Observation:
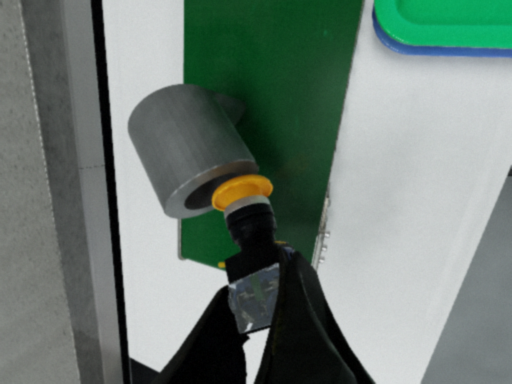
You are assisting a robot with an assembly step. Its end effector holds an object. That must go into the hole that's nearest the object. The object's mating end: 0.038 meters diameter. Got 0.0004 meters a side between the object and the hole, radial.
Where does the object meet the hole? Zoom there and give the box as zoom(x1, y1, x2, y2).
zoom(130, 110, 390, 370)
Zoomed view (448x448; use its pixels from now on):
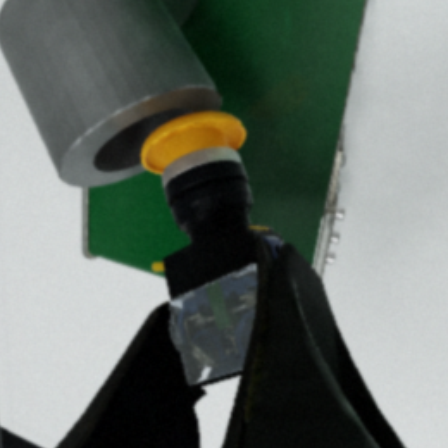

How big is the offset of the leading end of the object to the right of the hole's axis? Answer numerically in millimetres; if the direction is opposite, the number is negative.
14.5

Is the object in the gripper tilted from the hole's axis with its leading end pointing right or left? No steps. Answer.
Right

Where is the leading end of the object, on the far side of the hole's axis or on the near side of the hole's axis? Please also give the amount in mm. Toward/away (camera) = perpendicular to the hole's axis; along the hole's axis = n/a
4.9 mm to the far side

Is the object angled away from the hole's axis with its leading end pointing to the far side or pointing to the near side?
Far side

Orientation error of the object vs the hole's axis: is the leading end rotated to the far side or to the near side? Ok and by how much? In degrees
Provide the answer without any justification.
10° to the far side

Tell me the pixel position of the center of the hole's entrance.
(146, 141)

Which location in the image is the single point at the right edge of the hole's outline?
(195, 115)

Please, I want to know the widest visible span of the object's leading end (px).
98

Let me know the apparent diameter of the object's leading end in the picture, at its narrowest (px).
47

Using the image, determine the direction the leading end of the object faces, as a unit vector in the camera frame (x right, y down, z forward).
[-0.29, -0.85, 0.45]

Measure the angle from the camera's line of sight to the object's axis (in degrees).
61

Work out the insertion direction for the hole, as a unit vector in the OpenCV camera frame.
[-0.50, -0.82, 0.27]

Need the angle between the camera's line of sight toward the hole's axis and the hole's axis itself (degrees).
69

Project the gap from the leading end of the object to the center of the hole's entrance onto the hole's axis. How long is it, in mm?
4.6 mm

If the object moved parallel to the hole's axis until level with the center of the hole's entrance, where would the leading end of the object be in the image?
(185, 126)

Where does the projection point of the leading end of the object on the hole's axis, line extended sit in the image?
(152, 152)

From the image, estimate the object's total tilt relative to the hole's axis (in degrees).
16
